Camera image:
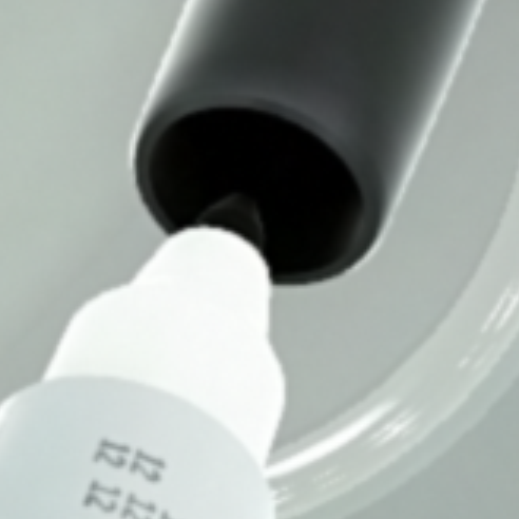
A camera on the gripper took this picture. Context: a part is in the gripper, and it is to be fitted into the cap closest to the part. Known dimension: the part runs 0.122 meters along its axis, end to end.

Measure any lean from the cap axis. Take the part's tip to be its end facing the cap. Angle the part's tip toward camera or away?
toward
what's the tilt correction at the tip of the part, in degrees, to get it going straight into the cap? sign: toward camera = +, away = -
+6°
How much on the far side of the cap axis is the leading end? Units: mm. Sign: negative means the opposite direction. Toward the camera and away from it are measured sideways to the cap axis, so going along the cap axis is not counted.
-1.8
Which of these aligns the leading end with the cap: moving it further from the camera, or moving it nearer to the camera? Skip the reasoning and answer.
Further
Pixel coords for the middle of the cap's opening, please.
(255, 193)
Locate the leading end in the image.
(242, 202)
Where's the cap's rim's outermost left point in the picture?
(151, 149)
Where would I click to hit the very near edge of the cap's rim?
(287, 118)
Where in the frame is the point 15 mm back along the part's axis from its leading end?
(174, 371)
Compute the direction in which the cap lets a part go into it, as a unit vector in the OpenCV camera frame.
[0.30, -0.74, 0.60]
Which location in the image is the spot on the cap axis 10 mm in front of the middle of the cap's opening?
(205, 311)
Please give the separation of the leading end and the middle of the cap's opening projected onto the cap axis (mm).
2.8 mm
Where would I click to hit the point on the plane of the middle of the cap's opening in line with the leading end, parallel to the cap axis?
(256, 171)
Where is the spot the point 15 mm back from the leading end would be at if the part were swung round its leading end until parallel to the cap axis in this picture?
(163, 389)
